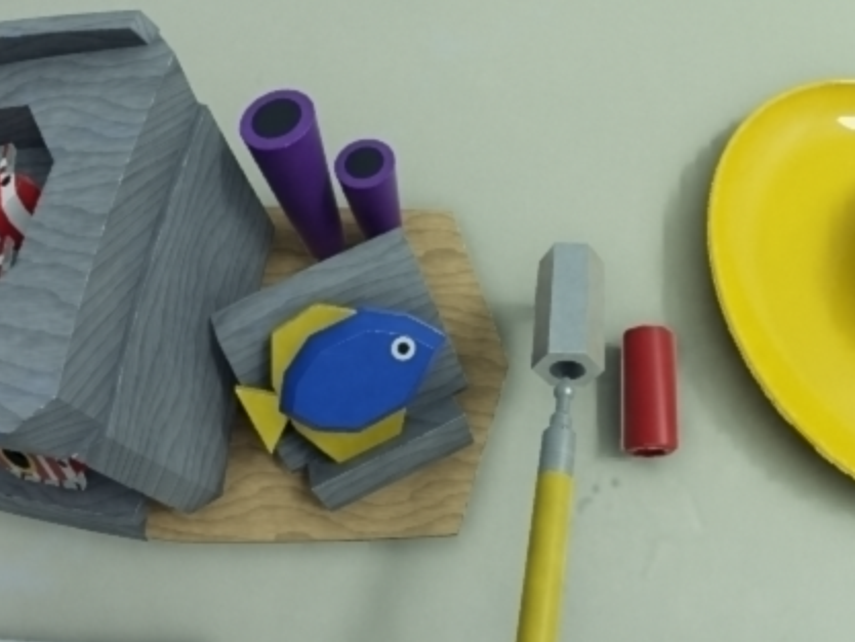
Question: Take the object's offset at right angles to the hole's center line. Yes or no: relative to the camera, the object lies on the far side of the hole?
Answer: No
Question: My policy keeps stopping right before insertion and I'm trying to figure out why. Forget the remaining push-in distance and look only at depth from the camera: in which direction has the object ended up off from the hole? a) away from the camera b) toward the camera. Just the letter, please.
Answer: b
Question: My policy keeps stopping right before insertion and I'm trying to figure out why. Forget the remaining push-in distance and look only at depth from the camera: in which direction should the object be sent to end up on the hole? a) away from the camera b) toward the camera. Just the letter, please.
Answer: a
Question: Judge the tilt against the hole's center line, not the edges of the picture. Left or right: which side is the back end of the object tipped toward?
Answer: Left
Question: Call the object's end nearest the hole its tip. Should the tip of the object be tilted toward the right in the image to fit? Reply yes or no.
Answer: no
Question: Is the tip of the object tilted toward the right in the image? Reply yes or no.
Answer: yes
